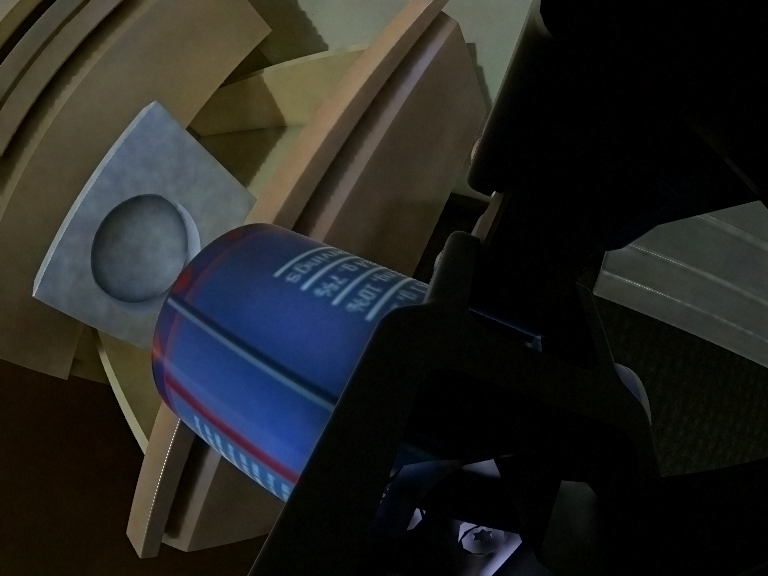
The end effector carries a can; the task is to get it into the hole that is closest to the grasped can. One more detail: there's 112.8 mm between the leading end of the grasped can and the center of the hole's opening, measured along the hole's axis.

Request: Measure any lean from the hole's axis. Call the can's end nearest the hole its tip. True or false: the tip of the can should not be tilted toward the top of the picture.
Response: True
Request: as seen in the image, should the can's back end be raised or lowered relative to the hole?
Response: it should be raised.
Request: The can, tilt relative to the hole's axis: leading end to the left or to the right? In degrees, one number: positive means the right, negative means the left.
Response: -10
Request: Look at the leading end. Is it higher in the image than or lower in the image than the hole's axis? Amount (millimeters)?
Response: 0 mm
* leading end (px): (240, 327)
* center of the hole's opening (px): (147, 256)
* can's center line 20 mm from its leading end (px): (284, 354)
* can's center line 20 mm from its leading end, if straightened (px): (274, 351)
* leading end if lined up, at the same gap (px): (238, 329)
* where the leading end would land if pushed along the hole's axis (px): (148, 255)
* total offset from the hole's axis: 1 mm
